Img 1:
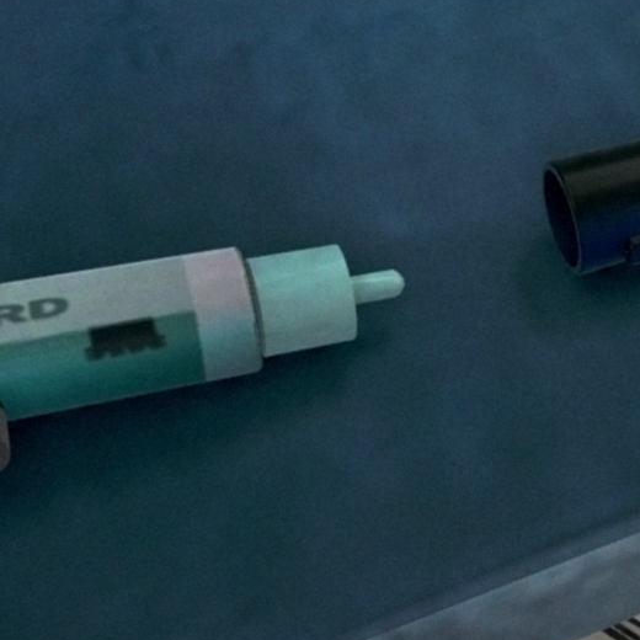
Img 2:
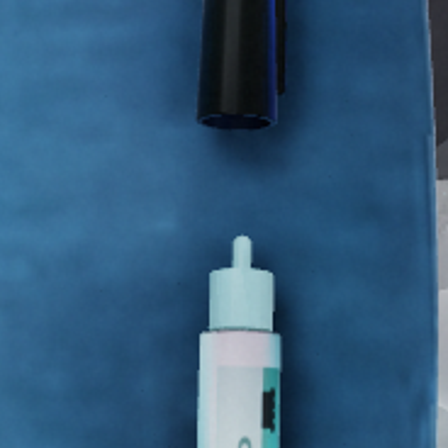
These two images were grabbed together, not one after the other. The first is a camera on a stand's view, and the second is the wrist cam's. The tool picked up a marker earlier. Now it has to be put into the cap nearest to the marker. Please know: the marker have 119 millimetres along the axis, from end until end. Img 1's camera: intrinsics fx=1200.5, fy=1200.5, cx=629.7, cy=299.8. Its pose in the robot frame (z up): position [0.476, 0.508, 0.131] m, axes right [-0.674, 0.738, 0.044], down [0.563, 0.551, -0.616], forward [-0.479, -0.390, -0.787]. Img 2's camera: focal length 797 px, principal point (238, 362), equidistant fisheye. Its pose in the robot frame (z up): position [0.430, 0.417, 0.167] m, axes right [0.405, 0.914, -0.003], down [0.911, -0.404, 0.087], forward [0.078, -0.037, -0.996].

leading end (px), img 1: (403, 281)
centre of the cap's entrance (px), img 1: (561, 218)
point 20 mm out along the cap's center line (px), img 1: (419, 257)
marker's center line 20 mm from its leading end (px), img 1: (248, 309)
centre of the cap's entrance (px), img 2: (236, 122)
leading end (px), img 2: (242, 235)
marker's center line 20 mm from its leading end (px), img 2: (240, 334)
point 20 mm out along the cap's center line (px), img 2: (234, 220)
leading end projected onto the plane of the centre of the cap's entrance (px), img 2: (245, 124)
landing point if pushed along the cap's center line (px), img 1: (565, 235)
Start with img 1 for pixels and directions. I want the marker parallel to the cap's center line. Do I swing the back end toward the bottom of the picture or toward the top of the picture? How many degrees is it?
down, 5°
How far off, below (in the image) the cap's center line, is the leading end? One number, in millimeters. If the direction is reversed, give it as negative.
2.4
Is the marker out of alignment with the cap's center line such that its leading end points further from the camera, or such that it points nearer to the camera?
further
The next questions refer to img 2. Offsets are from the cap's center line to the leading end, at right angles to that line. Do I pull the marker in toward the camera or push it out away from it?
Pull it in toward the camera, 1.7 mm.
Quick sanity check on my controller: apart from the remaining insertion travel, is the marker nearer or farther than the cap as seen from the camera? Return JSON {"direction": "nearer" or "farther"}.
{"direction": "farther"}
